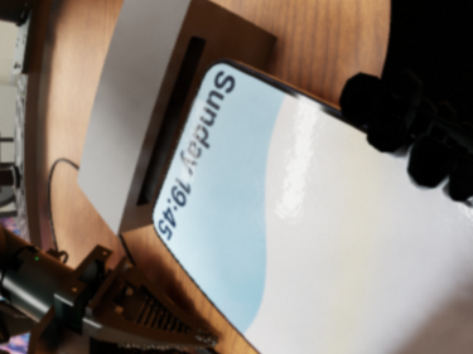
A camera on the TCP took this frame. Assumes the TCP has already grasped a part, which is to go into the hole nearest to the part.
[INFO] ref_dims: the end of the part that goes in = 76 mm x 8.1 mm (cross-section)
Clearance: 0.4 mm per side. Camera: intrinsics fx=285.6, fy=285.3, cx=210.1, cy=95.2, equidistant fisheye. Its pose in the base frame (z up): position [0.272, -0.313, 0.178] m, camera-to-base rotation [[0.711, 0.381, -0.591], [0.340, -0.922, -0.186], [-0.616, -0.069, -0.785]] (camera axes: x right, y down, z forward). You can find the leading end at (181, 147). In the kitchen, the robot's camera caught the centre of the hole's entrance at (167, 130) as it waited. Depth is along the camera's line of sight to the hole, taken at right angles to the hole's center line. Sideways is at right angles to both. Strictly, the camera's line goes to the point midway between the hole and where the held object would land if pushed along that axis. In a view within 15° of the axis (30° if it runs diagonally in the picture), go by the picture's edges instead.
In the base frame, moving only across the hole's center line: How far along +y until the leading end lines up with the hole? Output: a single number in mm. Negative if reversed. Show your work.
Move down in the image ≈ -2.0 mm, along [0.00, -0.89, 0.46]
Move farther from the camera ≈ -1.3 mm, along [0.00, -0.46, -0.89]
y: -2.0 × -0.89 + -1.3 × -0.46 = 2.4 mm
Answer: 2.4
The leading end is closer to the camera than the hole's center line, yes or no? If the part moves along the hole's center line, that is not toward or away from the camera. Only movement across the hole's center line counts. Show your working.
Leading end at (181, 147), hole at (167, 130)
Gap along the axis ≈ 9.7 mm
Pushed straight in, it lands at (166, 135)
Its miss has a component of 2.1 px farther from the camera
Scale that way ≈ 1.6 px/mm
Offset = 2.1 / 1.6 = 1.3 mm
Answer: No
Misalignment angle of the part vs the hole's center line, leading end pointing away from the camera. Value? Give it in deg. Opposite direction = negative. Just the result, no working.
8
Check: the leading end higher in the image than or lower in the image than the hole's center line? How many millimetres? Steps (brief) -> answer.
Leading end at (181, 147), hole at (167, 130)
Gap along the axis ≈ 9.7 mm
Pushed straight in, it lands at (166, 135)
Its miss has a component of 5.0 px down in the image
Scale that way ≈ 2.49 px/mm
Offset = 5.0 / 2.49 = 2.0 mm
Answer: Lower, 2.0 mm
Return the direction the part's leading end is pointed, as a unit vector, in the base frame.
[-0.99, 0.01, -0.17]
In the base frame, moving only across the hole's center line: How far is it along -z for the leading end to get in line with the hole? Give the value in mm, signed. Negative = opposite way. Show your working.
Move down in the image ≈ -2.0 mm, along [0.00, -0.89, 0.46]
Move farther from the camera ≈ -1.3 mm, along [0.00, -0.46, -0.89]
z: -2.0 × 0.46 + -1.3 × -0.89 = 0.2 mm
Answer: -0.2
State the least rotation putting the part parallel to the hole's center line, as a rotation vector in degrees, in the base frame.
[0, 10, 1]
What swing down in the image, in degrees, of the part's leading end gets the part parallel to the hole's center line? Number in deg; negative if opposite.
5
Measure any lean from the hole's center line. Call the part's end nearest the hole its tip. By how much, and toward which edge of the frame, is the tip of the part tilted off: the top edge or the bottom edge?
5° toward the top edge
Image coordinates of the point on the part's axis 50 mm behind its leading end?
(278, 233)
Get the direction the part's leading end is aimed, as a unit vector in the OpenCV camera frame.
[-0.59, -0.37, 0.71]
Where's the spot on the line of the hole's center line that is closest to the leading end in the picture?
(183, 141)
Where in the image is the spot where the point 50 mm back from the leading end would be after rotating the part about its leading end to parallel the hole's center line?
(292, 224)
